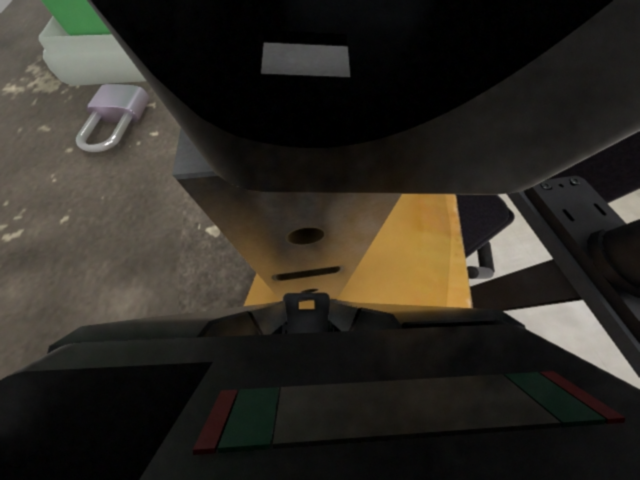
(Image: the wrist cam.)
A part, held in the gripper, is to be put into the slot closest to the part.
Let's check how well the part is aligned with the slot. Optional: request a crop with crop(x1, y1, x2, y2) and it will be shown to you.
crop(240, 210, 380, 350)
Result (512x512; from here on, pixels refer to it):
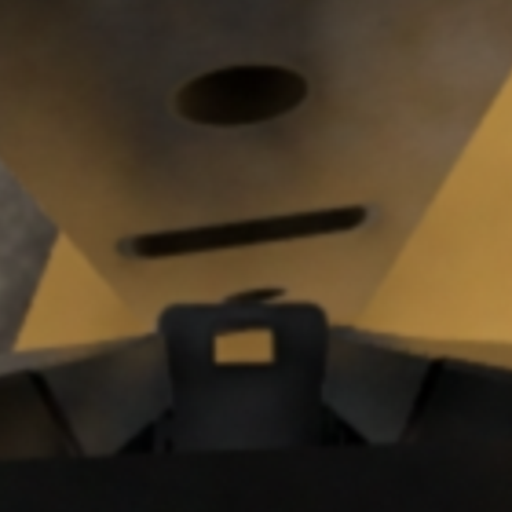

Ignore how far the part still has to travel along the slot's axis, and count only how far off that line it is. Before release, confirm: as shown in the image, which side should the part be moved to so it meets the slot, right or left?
Right

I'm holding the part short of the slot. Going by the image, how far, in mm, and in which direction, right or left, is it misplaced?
2.3 mm, left

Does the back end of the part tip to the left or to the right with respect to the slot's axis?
left

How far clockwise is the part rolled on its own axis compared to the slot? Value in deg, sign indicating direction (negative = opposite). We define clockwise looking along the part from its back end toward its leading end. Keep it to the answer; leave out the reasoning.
10

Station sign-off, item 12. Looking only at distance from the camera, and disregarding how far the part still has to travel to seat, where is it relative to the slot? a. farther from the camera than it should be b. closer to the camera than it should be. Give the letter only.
a

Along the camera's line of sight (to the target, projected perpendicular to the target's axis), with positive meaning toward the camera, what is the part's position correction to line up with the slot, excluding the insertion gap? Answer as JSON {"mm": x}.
{"mm": 7.9}

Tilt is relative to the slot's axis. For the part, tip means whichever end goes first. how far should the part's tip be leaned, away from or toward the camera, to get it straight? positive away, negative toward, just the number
+2°

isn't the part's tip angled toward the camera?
yes
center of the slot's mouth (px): [250, 233]
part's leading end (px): [242, 302]
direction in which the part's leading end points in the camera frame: [-0.04, -0.92, 0.38]
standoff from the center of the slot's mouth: 7.6 mm
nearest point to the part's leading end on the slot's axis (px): [258, 287]
